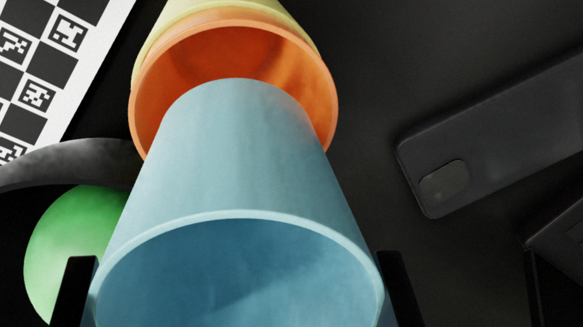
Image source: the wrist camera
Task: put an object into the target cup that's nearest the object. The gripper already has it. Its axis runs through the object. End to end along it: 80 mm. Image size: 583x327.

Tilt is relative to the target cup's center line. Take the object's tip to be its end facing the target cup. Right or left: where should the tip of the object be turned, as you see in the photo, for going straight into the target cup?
left

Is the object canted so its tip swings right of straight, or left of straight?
Right

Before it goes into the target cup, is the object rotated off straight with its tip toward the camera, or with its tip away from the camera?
It's rotated with its tip toward the camera.

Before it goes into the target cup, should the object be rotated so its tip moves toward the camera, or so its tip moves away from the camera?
It should be rotated so its tip moves away from the camera.

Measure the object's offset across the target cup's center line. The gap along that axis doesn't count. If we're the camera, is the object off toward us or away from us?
away from us
